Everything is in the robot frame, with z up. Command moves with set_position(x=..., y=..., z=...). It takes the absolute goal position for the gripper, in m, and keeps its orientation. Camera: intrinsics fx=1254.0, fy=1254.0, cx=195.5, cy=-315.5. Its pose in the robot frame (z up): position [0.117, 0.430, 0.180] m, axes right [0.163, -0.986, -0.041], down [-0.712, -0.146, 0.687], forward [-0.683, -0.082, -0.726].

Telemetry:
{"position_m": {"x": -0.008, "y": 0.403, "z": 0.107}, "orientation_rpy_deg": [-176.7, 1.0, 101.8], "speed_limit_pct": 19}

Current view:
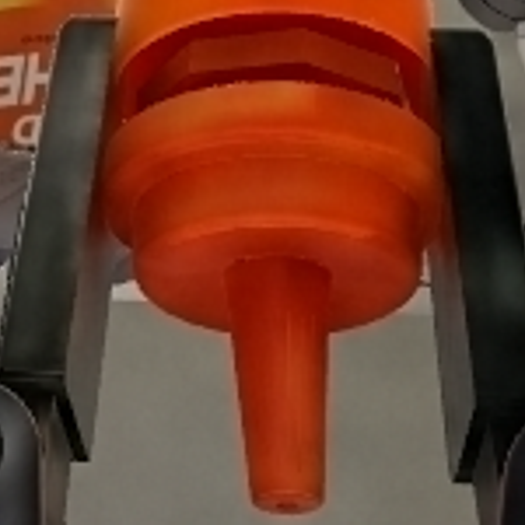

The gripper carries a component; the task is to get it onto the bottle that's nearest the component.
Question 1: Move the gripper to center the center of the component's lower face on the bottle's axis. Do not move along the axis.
set_position(x=-0.008, y=0.403, z=0.107)
